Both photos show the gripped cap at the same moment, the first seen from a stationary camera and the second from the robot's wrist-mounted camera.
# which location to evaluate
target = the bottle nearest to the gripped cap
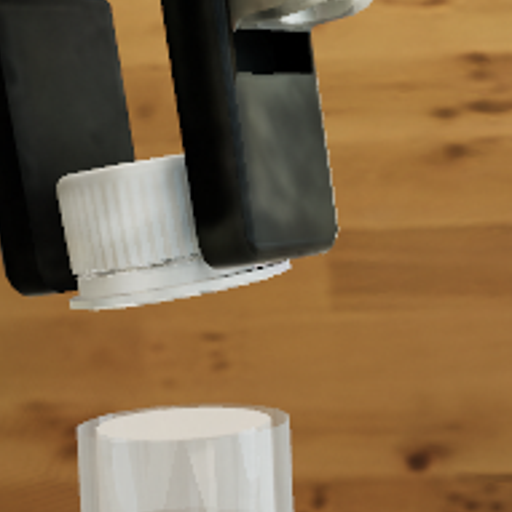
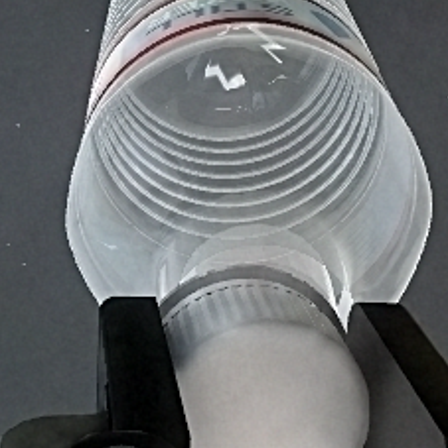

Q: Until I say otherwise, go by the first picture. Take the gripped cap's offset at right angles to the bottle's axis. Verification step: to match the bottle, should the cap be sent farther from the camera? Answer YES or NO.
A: YES
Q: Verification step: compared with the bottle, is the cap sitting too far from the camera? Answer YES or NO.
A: NO
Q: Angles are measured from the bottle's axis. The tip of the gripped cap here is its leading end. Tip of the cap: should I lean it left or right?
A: Left.
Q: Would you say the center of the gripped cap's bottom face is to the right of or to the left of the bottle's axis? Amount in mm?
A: 0.5 mm right
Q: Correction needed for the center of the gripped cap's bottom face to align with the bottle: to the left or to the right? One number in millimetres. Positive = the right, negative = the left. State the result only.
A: -0.5
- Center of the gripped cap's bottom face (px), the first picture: [182, 290]
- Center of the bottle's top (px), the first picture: [184, 422]
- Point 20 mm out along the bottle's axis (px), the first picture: [177, 267]
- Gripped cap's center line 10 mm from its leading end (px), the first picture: [167, 211]
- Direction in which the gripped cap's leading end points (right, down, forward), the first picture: [0.17, 0.98, 0.05]
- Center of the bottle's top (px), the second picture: [258, 333]
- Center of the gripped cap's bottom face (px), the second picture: [239, 364]
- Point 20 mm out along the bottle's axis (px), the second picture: [267, 404]
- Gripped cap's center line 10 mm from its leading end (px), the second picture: [253, 398]
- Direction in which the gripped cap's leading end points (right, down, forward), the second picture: [0.00, -0.31, 0.95]
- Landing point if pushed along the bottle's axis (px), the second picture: [234, 305]
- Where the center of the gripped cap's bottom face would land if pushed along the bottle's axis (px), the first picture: [188, 429]
